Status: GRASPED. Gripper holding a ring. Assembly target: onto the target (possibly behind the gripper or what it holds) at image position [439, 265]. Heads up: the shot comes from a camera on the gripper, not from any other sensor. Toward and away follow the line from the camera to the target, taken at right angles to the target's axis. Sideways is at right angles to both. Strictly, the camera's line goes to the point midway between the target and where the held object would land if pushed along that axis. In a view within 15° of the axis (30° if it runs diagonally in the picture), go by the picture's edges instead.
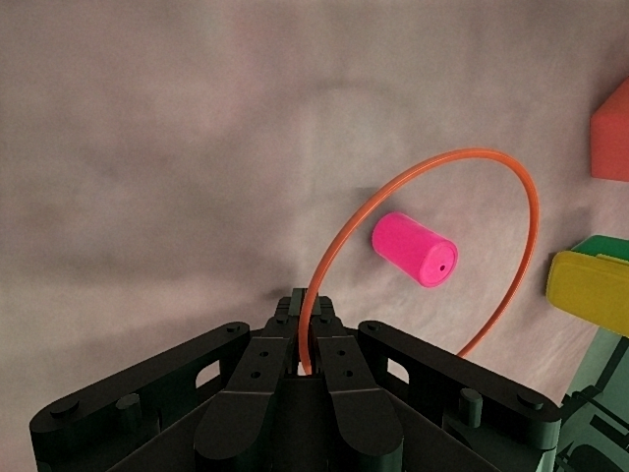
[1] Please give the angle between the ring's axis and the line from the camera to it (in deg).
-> 59.1
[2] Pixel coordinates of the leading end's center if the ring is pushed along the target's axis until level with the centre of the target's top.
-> (421, 289)
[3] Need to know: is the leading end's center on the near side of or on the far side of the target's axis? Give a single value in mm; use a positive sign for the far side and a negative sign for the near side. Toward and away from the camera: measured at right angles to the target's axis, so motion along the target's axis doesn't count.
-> -0.7
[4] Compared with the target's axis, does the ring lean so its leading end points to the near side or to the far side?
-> Near side
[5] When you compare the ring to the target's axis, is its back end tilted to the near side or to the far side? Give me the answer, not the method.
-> Far side
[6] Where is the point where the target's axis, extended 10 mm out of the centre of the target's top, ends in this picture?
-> (455, 274)
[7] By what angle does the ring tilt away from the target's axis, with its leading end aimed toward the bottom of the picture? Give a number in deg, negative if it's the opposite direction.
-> -2.6
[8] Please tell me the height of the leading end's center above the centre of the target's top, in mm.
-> 6.1
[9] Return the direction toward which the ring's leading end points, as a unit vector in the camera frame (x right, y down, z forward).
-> [-0.39, -0.40, 0.83]
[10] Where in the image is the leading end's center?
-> (430, 295)
